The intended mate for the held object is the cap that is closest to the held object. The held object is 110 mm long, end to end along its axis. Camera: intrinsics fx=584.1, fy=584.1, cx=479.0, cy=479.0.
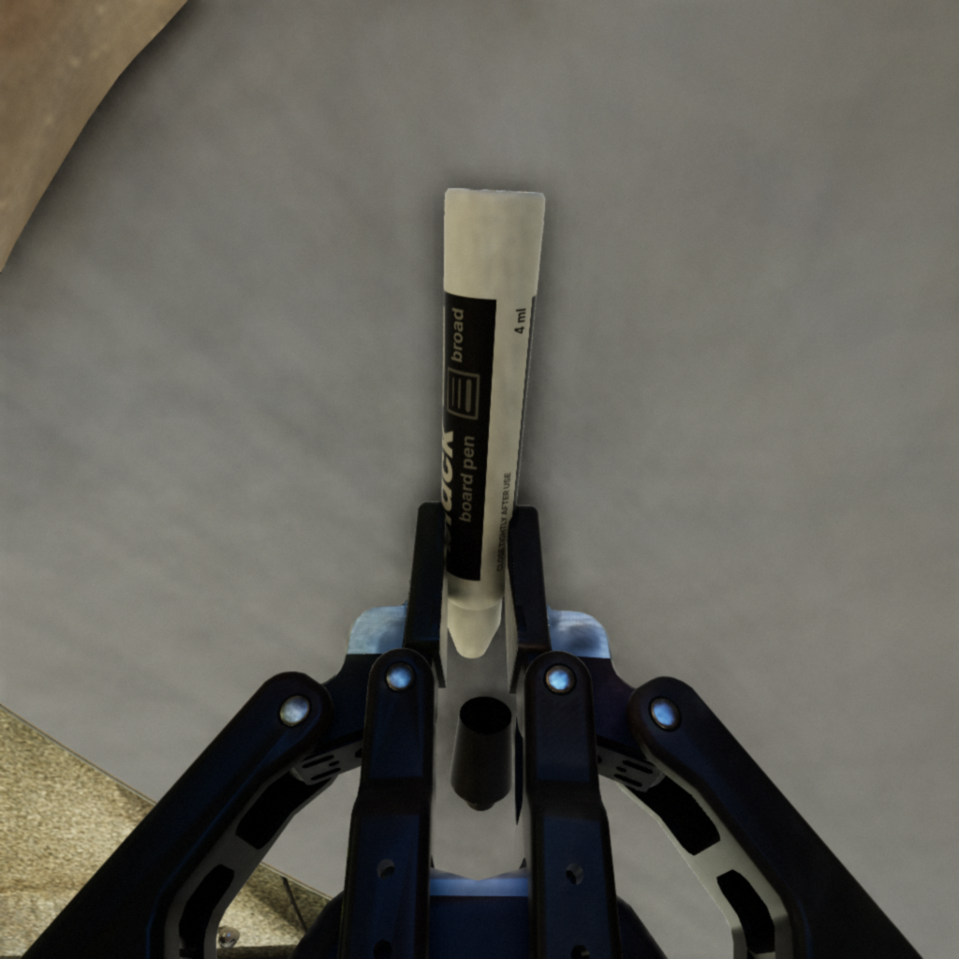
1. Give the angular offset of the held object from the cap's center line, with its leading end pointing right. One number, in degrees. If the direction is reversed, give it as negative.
0.0
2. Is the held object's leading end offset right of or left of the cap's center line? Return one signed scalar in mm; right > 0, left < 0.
-5
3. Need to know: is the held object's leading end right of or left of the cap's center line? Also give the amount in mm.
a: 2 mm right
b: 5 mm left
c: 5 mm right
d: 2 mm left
b
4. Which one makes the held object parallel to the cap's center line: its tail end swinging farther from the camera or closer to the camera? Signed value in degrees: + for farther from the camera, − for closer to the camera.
7.1
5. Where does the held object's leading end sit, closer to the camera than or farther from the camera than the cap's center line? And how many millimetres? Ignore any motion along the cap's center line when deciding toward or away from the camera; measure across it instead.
Farther, 1 mm
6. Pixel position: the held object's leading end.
(471,647)
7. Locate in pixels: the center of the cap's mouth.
(485,715)
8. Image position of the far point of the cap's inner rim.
(486,697)
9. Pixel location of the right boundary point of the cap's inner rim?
(511,717)
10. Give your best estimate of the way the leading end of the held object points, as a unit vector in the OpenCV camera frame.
[-0.05, 0.89, 0.46]
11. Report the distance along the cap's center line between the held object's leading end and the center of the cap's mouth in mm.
21 mm
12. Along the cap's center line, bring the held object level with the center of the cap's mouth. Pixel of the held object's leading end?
(467,711)
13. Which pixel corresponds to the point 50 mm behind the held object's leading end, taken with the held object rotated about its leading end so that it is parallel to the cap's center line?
(480,471)
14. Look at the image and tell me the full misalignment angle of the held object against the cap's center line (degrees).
7.1 degrees
